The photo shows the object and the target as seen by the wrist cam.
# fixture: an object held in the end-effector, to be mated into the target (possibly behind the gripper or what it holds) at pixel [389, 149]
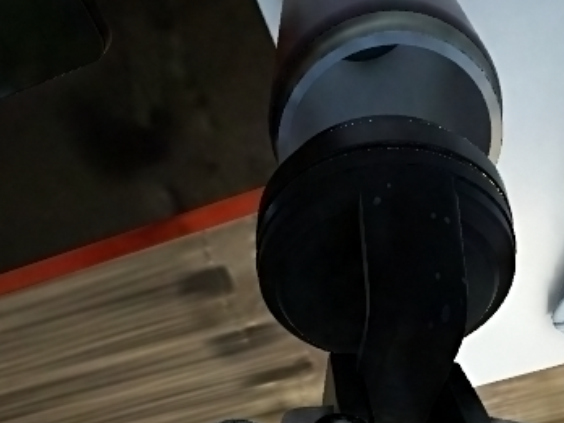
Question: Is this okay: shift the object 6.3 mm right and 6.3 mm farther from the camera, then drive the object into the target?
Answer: Not yet. That move goes the wrong way. Swing the object's tail end 3.1° right and 9.8° closer to the camera, pivoting on its leading end. Shift the object 6.3 mm right and 6.3 mm closer to the camera. Then guide it straight in.
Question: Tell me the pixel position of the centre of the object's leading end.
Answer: (380, 209)
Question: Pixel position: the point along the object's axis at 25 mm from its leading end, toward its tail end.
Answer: (384, 265)
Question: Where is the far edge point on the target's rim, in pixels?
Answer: (402, 233)
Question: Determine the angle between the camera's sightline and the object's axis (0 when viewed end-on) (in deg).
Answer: 40.8
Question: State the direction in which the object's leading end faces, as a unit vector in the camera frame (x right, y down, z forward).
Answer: [0.01, -0.77, 0.64]
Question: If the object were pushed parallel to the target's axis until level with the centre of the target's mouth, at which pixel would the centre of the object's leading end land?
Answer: (374, 169)
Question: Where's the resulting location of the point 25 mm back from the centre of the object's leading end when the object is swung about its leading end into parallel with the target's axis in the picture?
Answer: (386, 253)
